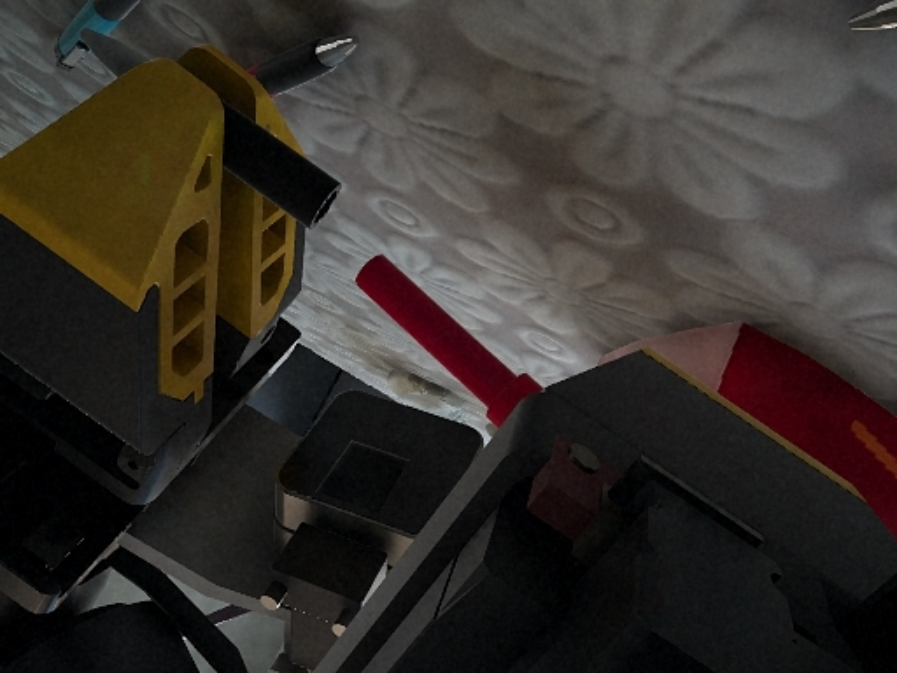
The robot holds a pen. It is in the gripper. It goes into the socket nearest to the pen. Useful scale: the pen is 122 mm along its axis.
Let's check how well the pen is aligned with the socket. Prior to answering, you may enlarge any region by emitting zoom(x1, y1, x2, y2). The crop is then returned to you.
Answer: zoom(270, 150, 560, 440)
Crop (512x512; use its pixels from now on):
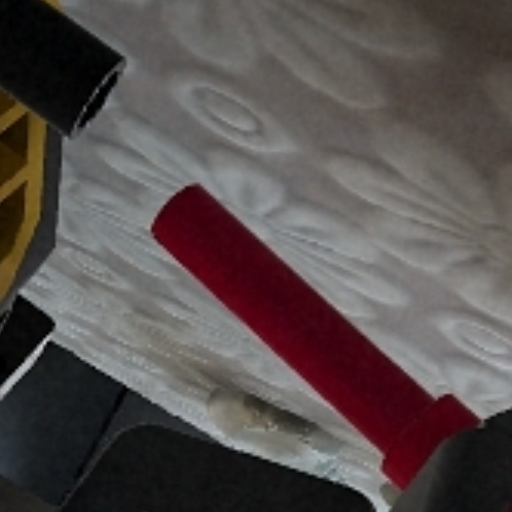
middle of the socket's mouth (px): [99, 99]
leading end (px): [177, 211]
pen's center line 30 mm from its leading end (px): [380, 398]
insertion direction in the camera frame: [-0.81, -0.58, -0.05]
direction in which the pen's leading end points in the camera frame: [-0.71, -0.65, 0.28]
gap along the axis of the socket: 13.9 mm
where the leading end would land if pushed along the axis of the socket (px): [70, 135]
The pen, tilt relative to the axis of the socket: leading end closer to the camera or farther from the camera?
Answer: farther
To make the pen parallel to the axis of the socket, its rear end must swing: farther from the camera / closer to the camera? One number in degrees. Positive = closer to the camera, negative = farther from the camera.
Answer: -19
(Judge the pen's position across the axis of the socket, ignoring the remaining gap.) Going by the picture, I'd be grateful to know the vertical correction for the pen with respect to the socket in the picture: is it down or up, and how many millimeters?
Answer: Up, 4.9 mm
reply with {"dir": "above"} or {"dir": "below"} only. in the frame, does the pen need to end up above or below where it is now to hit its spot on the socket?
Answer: {"dir": "above"}
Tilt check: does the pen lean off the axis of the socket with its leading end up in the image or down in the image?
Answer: up
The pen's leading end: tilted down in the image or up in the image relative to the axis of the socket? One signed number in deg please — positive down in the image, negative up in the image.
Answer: -6
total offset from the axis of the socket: 5.3 mm
